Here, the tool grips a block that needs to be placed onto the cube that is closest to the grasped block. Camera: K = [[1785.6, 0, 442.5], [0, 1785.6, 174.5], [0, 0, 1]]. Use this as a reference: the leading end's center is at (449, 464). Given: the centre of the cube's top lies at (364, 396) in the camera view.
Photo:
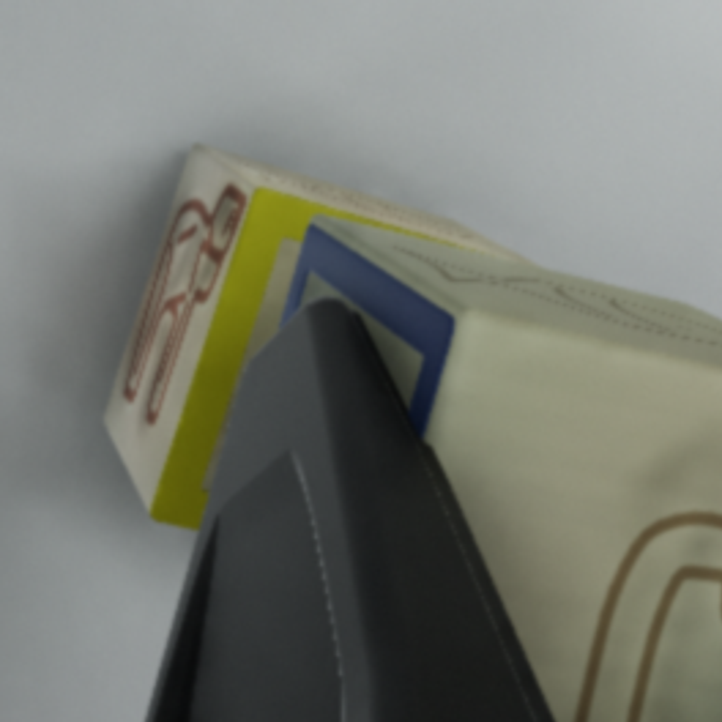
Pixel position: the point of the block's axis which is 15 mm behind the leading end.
(533, 539)

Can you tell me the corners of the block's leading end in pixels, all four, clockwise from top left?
(307, 208), (692, 303), (577, 695), (187, 636)

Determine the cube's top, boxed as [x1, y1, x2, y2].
[147, 184, 569, 592]

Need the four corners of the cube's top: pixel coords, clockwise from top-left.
(256, 184), (569, 277), (464, 592), (147, 521)

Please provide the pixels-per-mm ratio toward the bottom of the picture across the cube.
11.4

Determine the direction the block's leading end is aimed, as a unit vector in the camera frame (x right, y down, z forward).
[-0.33, -0.15, 0.93]

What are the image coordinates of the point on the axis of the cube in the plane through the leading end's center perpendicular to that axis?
(491, 517)

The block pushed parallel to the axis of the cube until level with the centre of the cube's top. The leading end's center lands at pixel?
(329, 351)

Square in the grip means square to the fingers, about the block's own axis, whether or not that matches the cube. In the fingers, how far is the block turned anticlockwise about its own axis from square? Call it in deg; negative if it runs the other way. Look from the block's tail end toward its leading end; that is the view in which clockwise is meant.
0

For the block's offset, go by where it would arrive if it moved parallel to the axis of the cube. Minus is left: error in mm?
-3.0 mm

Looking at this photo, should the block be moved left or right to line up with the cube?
It should be moved right.

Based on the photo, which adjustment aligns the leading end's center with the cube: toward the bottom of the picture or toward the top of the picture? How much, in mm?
4.1 mm down

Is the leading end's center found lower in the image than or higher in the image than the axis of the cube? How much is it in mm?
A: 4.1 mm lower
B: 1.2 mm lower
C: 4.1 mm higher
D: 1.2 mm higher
C

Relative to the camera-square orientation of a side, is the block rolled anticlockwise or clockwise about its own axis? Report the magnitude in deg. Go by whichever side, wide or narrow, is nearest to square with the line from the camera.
28° anticlockwise

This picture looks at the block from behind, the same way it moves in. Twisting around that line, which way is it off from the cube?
Counterclockwise.
